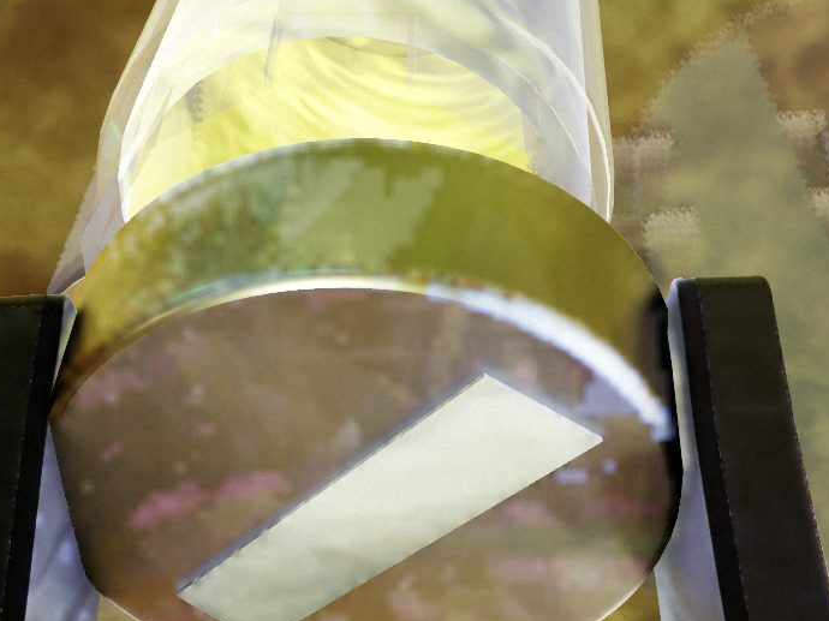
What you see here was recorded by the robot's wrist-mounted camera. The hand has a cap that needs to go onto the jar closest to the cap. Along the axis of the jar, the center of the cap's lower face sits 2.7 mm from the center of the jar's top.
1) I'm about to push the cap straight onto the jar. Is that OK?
Not yet. Tilt the cap's tail end 6° towards the camera, pivoting on its leading end. Shift the cap 3 mm left and 5 mm towards the camera. Then push it straight on.

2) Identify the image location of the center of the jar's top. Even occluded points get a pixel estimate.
(342, 300)

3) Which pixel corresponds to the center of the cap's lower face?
(371, 378)

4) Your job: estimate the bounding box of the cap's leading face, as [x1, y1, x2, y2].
[69, 137, 676, 559]

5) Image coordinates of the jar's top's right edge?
(604, 319)

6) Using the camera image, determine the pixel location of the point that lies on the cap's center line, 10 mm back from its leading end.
(366, 480)

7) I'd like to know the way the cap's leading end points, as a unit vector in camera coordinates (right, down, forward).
[0.03, -0.69, 0.72]

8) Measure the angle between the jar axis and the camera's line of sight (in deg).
37°

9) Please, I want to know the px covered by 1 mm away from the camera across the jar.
10.7

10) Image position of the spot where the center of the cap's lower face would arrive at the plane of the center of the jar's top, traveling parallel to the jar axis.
(372, 356)

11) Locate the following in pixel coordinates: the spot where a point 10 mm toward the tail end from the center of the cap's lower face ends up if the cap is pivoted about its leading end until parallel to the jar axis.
(365, 468)
